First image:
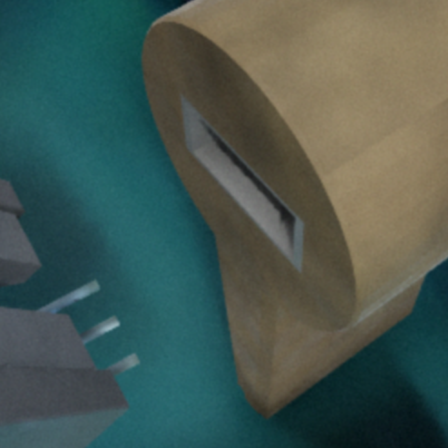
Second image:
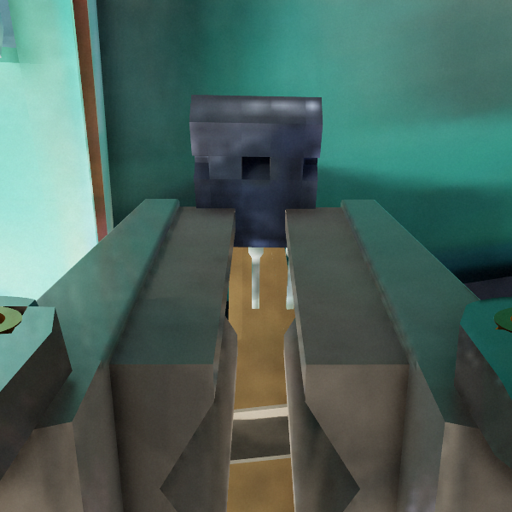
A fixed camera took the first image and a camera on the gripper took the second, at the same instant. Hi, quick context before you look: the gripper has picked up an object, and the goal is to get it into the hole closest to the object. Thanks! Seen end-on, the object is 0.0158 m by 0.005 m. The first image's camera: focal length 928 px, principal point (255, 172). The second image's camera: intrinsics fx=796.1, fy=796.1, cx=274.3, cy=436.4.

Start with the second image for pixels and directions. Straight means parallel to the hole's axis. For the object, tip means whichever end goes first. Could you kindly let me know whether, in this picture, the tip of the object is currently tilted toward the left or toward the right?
The tip is tilted toward the left.
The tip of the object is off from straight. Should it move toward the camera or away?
away
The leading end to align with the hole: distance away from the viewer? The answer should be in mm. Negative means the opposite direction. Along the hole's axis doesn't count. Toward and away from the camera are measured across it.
-12.9
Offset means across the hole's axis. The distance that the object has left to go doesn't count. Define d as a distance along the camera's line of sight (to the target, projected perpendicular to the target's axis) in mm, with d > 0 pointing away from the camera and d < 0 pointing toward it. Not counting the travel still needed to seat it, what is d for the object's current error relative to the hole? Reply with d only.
12.9
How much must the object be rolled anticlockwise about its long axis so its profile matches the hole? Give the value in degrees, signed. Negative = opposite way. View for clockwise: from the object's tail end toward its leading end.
+3.7
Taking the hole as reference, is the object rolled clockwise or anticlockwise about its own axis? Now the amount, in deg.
3.7° clockwise
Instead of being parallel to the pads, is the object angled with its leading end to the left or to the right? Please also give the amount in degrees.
0.6° left
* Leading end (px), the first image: (117, 320)
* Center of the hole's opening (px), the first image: (239, 182)
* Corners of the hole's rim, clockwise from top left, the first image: (187, 104), (295, 217), (293, 261), (192, 152)
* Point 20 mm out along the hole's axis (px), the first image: (90, 274)
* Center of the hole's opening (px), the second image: (270, 432)
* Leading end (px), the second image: (255, 307)
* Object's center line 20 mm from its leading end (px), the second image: (255, 213)
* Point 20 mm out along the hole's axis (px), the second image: (256, 372)
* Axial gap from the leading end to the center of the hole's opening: 18.4 mm
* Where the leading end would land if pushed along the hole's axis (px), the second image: (267, 367)
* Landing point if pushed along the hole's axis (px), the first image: (240, 240)
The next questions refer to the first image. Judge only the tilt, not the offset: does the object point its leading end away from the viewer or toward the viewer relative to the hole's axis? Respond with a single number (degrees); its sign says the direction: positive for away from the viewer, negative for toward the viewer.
-6.7
